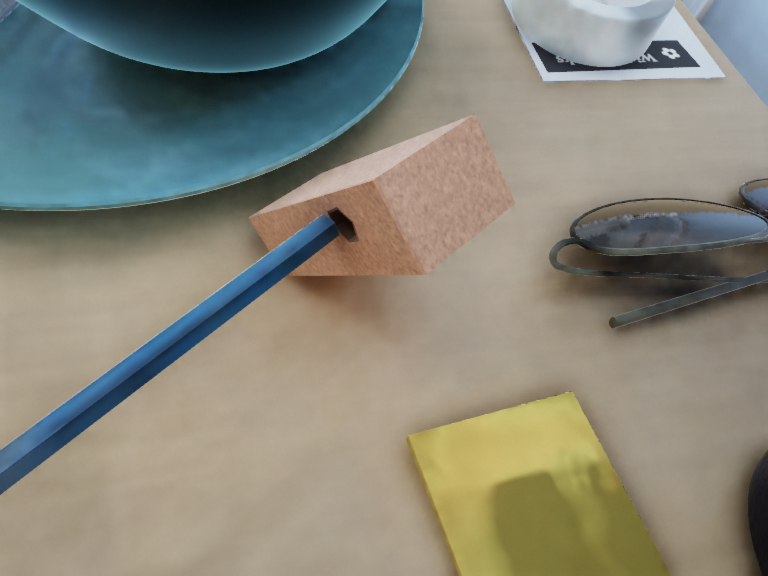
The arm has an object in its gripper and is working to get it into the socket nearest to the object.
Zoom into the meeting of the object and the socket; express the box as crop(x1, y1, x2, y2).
crop(220, 150, 380, 310)
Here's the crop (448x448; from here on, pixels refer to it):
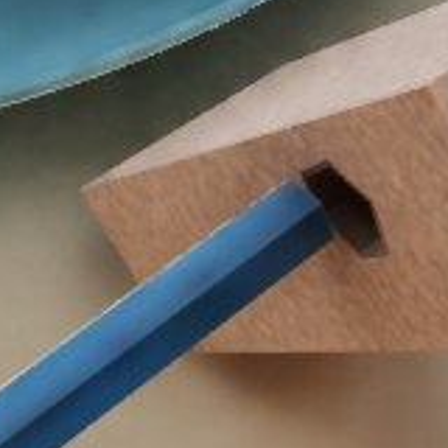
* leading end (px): (307, 207)
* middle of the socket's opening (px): (345, 210)
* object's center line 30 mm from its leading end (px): (29, 415)
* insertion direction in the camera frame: [0.72, -0.55, 0.43]
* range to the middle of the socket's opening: 12.9 cm
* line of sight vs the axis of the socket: 64.3°
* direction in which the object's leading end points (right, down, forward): [0.69, -0.60, 0.41]
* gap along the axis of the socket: 0 mm
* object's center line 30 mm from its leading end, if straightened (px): (18, 399)
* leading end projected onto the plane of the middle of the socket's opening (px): (311, 204)

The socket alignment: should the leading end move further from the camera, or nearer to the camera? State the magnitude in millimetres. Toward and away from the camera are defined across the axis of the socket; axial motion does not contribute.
nearer, 5 mm

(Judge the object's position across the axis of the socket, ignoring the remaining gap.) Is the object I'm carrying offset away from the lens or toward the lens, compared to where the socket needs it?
It's offset away from the lens.

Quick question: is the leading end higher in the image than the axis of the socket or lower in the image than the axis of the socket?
higher

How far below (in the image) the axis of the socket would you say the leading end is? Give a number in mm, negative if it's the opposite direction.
-2

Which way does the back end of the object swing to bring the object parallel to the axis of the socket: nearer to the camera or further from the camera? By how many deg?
nearer, 0.7°

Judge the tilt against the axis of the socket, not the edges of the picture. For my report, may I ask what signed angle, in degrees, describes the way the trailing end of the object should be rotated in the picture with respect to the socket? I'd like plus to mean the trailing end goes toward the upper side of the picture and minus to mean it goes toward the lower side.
+2.9°

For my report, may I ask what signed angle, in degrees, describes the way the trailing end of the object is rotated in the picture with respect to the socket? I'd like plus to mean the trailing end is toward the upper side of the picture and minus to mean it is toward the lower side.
-2.9°
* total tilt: 3.0°
